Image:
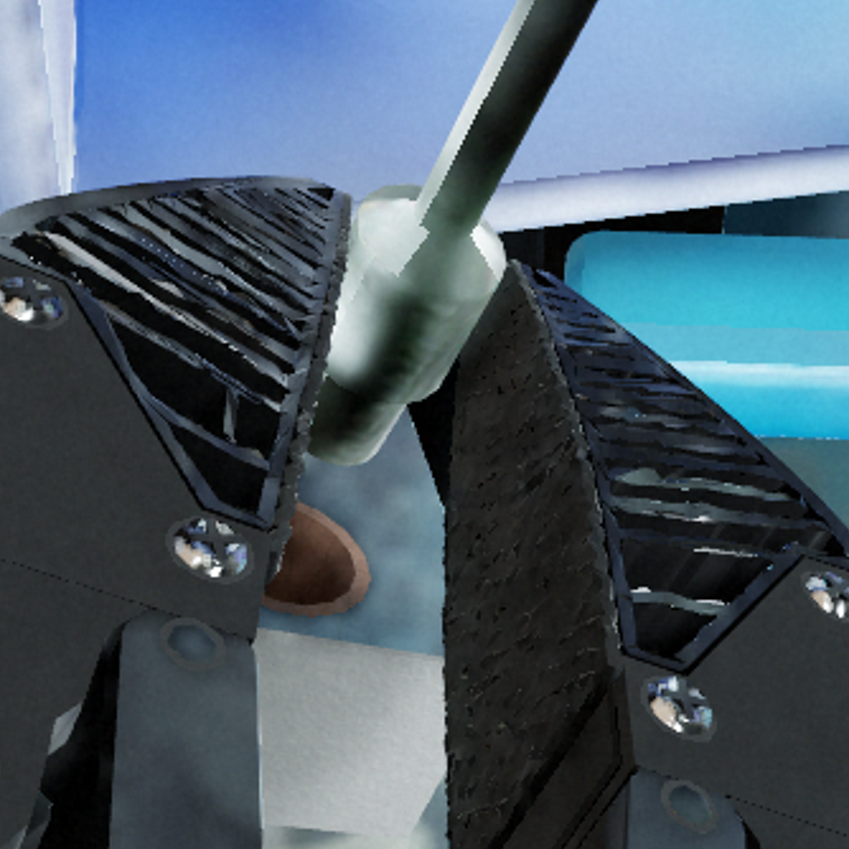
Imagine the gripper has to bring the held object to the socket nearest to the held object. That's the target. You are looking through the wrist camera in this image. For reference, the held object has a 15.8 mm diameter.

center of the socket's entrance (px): (280, 550)
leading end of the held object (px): (334, 426)
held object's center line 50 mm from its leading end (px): (511, 87)
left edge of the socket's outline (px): (205, 517)
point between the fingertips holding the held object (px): (408, 258)
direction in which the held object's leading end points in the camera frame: [-0.39, 0.65, 0.65]
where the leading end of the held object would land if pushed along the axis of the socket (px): (271, 564)
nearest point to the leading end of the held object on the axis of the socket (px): (342, 414)
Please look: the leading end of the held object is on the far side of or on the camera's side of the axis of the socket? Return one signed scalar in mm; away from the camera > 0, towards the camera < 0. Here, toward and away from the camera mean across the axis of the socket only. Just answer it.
-3.3
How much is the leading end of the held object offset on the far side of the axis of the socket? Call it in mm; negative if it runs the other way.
-3.3
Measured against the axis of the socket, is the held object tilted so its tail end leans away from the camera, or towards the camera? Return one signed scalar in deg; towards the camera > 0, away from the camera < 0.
16
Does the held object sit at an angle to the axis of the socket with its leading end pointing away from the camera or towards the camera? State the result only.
away
